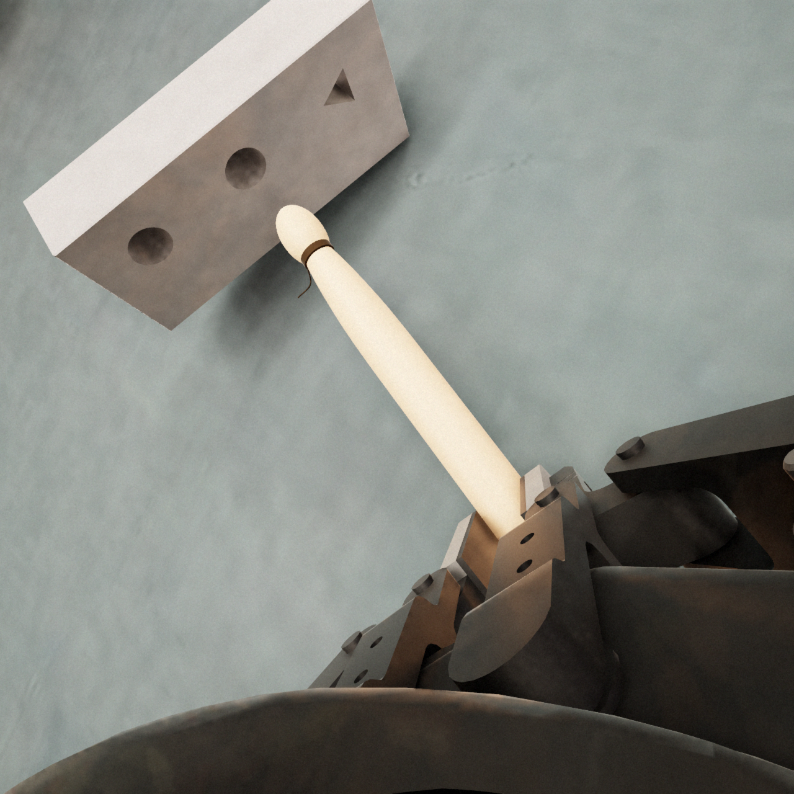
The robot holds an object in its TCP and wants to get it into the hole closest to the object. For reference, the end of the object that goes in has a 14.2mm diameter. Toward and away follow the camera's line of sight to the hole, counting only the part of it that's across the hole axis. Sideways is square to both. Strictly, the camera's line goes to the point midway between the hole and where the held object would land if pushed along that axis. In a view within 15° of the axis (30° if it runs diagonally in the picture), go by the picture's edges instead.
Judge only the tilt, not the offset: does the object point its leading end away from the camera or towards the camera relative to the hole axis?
towards
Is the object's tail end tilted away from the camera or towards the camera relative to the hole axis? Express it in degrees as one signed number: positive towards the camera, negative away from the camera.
-9
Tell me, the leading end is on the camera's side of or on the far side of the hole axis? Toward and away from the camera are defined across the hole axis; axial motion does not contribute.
far side
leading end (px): [283, 210]
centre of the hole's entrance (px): [246, 169]
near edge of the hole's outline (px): [232, 154]
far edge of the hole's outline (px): [258, 182]
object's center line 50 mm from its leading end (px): [369, 323]
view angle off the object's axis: 54°
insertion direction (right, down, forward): [-0.59, -0.71, 0.38]
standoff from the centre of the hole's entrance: 23 mm
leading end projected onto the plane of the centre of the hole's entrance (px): [250, 172]
